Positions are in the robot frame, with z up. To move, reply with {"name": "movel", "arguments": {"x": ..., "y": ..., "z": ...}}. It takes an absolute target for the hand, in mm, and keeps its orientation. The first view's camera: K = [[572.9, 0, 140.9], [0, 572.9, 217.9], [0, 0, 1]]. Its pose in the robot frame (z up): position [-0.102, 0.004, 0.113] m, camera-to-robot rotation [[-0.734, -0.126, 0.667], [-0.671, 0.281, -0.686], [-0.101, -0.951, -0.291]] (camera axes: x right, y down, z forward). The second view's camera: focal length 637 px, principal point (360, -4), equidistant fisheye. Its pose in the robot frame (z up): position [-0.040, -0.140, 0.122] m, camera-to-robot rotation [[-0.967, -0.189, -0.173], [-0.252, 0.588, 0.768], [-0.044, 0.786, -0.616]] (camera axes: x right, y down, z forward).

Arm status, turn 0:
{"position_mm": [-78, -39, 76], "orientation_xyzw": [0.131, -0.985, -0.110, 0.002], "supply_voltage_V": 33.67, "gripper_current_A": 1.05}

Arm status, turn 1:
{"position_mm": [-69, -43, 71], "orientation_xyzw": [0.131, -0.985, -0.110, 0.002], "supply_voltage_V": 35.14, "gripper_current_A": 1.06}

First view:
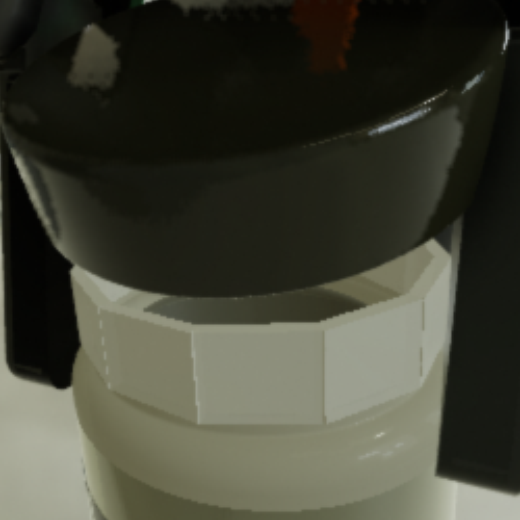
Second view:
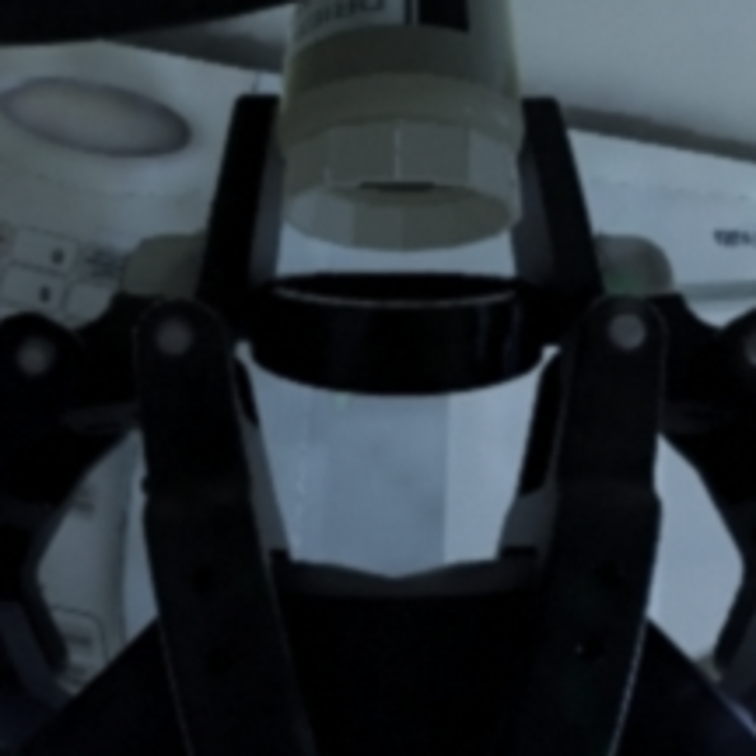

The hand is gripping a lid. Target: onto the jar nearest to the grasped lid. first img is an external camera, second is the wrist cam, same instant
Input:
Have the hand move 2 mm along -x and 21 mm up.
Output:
{"name": "movel", "arguments": {"x": -71, "y": -43, "z": 92}}
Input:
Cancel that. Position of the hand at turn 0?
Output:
[-78, -39, 76]
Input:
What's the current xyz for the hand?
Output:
[-69, -43, 71]
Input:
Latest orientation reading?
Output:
[0.131, -0.985, -0.110, 0.002]
